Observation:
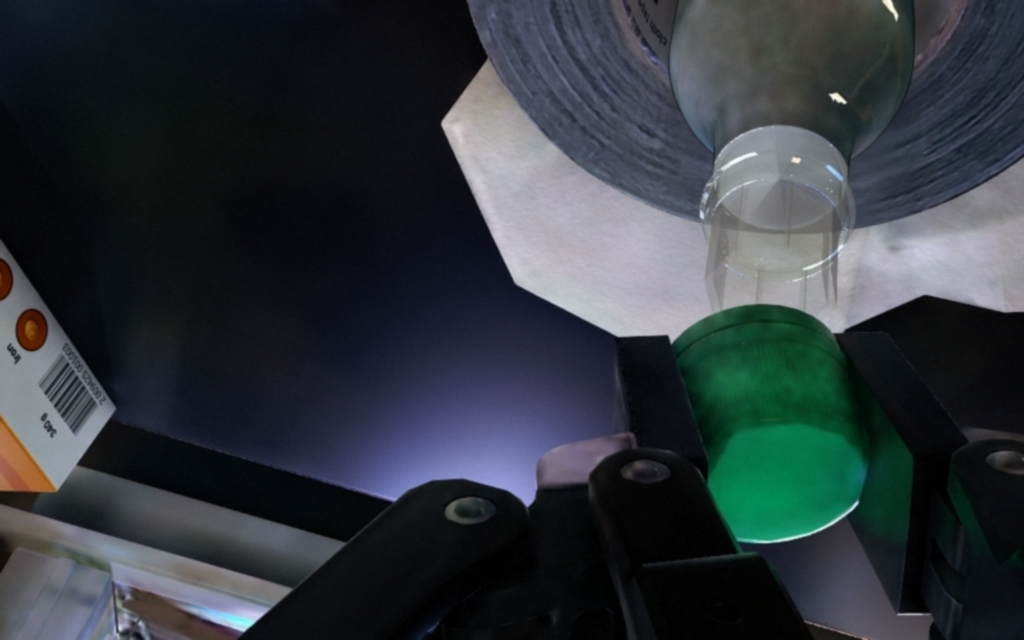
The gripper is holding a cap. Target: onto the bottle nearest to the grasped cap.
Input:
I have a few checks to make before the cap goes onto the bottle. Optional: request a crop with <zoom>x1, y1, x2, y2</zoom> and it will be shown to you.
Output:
<zoom>480, 20, 960, 500</zoom>
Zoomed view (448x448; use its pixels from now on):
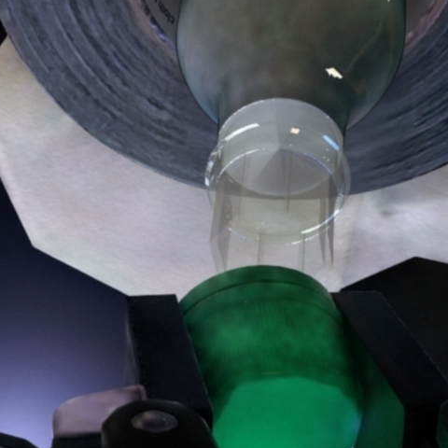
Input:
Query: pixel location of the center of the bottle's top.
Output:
(270, 256)
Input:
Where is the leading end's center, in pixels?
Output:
(251, 327)
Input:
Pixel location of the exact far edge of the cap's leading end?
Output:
(247, 385)
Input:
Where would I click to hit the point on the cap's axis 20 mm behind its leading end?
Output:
(273, 430)
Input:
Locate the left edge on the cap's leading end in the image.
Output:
(166, 332)
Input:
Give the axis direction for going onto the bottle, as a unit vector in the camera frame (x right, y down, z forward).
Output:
[0.20, -0.70, 0.69]
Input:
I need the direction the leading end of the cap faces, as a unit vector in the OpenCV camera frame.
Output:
[-0.01, -0.67, 0.74]
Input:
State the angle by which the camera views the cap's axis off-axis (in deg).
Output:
46°
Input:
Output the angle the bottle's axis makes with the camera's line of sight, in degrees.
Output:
43°
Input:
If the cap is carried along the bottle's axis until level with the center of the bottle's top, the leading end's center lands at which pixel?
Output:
(261, 219)
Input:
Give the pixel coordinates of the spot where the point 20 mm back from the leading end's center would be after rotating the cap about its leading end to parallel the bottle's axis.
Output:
(241, 433)
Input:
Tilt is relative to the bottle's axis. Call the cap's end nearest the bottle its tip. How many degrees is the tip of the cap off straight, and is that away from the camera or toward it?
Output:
2°, away from the camera
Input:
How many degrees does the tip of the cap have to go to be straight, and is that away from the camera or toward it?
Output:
2°, toward the camera
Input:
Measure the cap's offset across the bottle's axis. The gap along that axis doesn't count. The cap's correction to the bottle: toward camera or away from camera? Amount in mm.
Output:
Away from camera, 8 mm.
